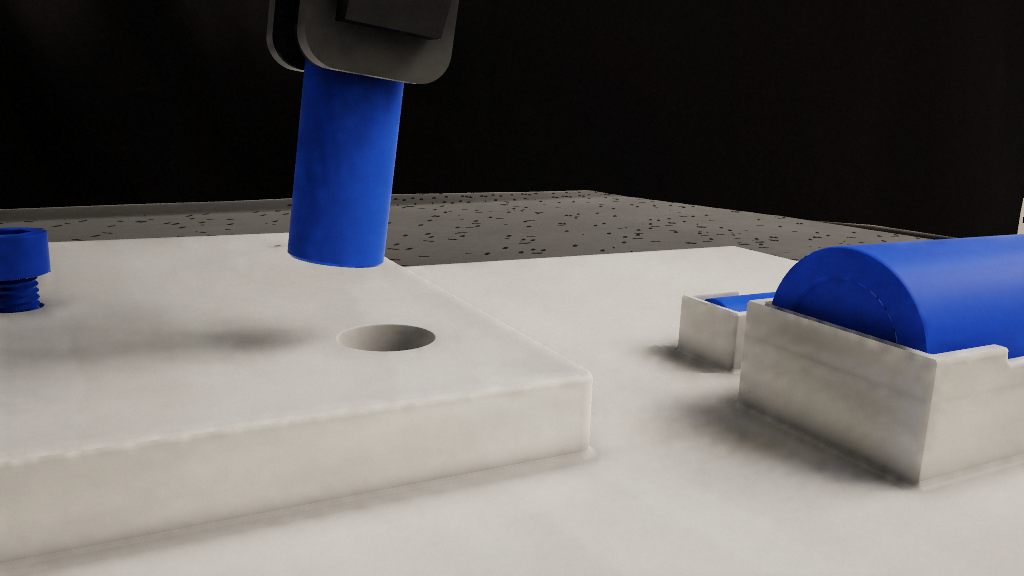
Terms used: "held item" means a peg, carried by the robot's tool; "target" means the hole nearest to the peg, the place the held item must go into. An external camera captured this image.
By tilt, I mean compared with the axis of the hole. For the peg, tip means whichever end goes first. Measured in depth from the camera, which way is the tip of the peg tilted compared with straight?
Toward the camera
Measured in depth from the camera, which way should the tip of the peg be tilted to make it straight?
Away from the camera
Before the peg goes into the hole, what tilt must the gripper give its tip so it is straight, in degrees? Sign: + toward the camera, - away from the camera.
-2°
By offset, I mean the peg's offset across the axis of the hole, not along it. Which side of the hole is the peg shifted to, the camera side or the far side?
The camera side, 2 mm.
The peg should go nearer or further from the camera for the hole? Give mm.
Further, 2 mm.
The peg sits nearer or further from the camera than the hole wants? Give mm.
Nearer, 2 mm.
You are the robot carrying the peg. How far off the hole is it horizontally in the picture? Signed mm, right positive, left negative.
-8 mm
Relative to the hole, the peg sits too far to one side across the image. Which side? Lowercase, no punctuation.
left
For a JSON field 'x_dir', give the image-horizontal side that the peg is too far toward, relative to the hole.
left
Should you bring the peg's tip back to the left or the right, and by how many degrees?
The right, 7°
